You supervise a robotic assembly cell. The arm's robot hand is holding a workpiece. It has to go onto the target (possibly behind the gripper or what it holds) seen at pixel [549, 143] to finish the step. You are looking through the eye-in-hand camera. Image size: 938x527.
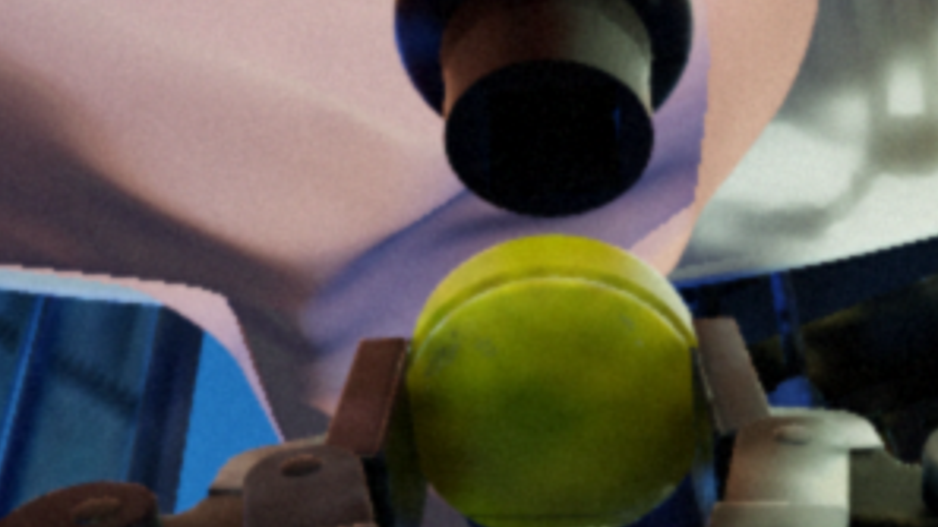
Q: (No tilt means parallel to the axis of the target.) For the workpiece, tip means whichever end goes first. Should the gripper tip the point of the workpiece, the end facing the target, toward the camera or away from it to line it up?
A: Toward the camera

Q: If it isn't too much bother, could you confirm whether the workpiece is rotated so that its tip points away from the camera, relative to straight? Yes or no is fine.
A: Yes

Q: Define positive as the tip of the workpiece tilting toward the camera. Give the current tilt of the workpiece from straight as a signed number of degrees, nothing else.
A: -23

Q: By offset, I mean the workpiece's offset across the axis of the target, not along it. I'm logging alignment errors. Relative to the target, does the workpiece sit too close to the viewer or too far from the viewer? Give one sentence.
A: It sits too far from the viewer.

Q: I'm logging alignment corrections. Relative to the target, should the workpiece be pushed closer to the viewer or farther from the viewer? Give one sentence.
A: It should be pushed closer to the viewer.

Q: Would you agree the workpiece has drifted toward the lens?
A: No
